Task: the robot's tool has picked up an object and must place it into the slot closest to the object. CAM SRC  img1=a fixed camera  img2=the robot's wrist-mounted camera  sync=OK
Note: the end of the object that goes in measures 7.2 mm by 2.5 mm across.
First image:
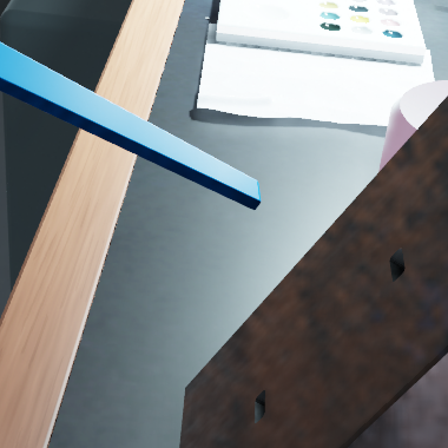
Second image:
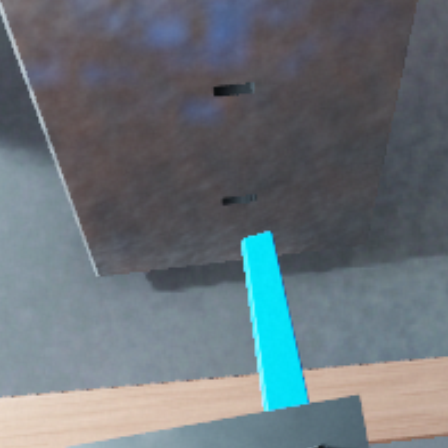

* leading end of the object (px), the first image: (259, 197)
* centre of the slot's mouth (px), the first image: (397, 264)
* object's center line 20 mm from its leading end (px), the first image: (161, 147)
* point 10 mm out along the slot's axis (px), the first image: (356, 237)
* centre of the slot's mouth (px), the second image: (234, 89)
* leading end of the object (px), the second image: (256, 234)
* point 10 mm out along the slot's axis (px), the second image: (241, 134)
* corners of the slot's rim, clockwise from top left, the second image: (212, 86), (255, 82), (255, 93), (213, 97)
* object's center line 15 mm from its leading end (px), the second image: (269, 308)
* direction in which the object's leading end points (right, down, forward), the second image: [-0.19, -0.97, 0.18]
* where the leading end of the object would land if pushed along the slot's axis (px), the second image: (235, 100)
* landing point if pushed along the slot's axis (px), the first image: (384, 277)

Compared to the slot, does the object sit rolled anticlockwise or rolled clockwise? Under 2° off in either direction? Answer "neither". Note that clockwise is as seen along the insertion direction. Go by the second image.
clockwise

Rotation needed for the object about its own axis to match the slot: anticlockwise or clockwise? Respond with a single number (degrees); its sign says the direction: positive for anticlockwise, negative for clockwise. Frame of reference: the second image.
+9

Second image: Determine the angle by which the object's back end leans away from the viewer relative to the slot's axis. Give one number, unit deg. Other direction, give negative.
+6

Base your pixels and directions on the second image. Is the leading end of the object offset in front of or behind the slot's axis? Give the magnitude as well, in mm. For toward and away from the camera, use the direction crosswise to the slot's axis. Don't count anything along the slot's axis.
behind, 3.7 mm

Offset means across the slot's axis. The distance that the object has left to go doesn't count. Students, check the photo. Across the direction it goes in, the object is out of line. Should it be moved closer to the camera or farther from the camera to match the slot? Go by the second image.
Closer

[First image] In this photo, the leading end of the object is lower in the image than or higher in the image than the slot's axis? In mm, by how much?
lower, 3.4 mm

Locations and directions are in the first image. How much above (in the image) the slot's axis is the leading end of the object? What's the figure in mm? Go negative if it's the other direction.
-3.4

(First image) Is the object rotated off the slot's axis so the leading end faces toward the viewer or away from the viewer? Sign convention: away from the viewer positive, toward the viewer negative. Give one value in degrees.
-1

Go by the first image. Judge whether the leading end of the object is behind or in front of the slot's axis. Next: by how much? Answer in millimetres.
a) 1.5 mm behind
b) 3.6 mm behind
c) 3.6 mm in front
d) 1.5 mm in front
a
